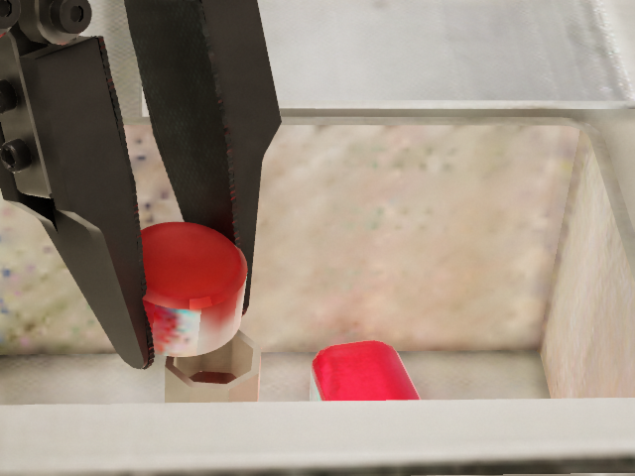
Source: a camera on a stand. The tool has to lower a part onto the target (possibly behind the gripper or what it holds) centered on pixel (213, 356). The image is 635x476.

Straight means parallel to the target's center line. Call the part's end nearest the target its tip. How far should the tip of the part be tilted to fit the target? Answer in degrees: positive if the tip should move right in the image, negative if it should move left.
+3°
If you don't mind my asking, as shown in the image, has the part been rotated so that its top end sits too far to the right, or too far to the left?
Its top end sits 3° too far to the right.
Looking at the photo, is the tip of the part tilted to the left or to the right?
To the left.
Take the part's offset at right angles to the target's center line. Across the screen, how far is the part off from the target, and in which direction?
7 mm to the left
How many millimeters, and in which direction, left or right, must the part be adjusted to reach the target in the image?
7 mm, right
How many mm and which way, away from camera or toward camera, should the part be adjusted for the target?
2 mm toward the camera.
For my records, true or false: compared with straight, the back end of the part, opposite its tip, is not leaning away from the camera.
True
